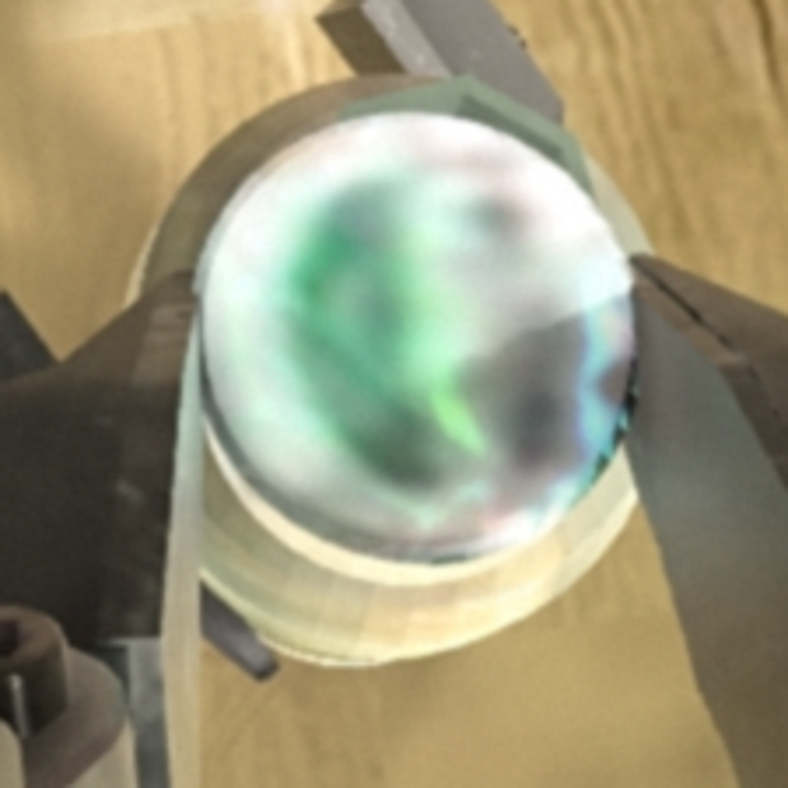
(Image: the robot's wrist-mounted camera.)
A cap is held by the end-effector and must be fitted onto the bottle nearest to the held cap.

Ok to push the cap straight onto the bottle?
No. Swing the cap's top 3.1 degrees toward the bottom of the picture, pivoting on its lower end. Move the cap 3.8 mm right and 11.7 mm toward the top of the picture. Then push it straight on.
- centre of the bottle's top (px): (447, 232)
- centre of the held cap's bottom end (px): (404, 376)
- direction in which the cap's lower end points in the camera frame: [0.00, 0.21, 0.98]

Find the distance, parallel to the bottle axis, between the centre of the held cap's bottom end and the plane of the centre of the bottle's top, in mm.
Can't tell exactly when looking along the axis: about 1 to 17 mm. A look from the side would settle it.
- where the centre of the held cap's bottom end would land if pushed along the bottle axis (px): (399, 384)
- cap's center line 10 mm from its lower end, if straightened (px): (417, 353)
